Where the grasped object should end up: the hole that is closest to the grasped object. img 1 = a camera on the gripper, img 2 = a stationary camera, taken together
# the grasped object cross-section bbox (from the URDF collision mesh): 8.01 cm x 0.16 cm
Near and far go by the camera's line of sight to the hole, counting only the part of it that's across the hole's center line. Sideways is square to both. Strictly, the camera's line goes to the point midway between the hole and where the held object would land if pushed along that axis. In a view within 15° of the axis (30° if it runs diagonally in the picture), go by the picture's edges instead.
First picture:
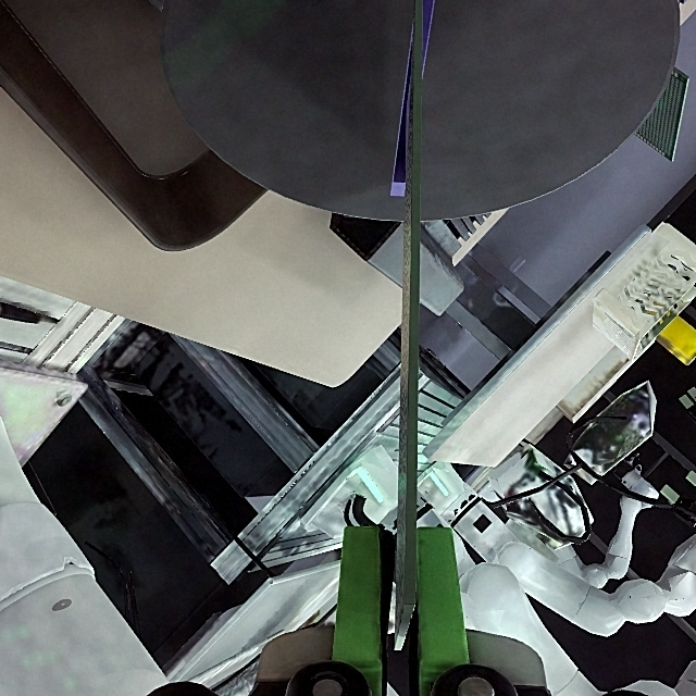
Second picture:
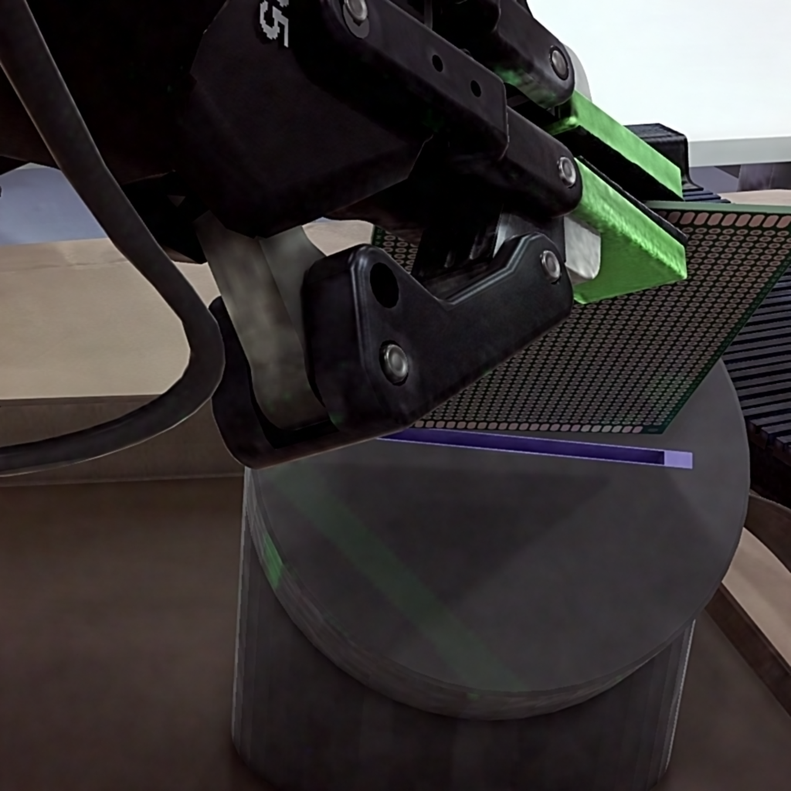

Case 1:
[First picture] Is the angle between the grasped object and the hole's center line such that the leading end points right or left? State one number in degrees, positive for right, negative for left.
0
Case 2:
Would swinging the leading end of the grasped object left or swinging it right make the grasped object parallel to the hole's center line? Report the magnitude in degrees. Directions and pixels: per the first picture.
0 degrees
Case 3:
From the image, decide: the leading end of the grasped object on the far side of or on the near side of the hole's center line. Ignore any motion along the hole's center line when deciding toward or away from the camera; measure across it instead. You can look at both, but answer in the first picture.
near side
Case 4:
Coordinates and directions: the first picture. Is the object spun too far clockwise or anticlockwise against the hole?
anticlockwise
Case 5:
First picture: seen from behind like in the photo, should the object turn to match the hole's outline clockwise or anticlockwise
clockwise
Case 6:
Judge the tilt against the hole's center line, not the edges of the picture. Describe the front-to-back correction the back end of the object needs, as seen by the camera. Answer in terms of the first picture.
Leaning away from the camera
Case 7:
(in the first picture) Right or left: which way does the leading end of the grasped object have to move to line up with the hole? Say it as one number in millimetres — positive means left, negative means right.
-0.1
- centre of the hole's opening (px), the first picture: (412, 87)
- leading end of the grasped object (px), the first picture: (411, 116)
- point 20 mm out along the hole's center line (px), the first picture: (411, 152)
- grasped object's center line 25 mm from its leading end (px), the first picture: (410, 200)
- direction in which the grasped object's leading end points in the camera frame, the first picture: [0.05, -0.91, 0.42]
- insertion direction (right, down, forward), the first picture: [0.04, -0.92, 0.40]
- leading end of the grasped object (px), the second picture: (500, 427)
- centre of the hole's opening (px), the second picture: (504, 443)
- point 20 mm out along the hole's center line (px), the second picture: (519, 415)
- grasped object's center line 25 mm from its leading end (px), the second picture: (517, 391)
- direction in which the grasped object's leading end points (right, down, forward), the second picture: [-0.10, 0.35, 0.93]
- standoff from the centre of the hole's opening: 11.7 mm
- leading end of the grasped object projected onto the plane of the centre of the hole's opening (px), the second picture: (492, 443)
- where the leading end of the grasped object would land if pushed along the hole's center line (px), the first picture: (412, 79)
